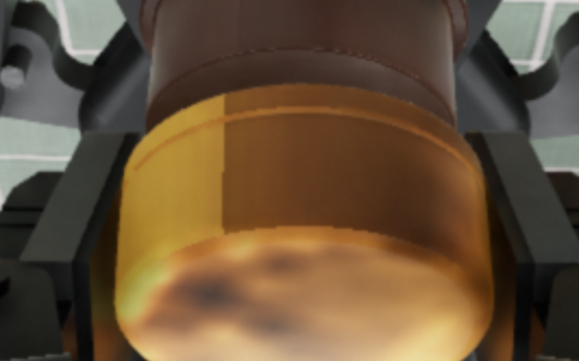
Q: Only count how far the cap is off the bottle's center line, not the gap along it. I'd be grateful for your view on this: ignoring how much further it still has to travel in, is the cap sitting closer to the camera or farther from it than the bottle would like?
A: farther

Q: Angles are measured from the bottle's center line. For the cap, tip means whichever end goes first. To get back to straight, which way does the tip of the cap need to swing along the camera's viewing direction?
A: Toward the camera

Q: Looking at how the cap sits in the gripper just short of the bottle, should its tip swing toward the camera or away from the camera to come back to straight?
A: Its tip should swing 3° toward the camera.

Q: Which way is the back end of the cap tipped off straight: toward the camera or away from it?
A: The back end is tipped toward the camera.
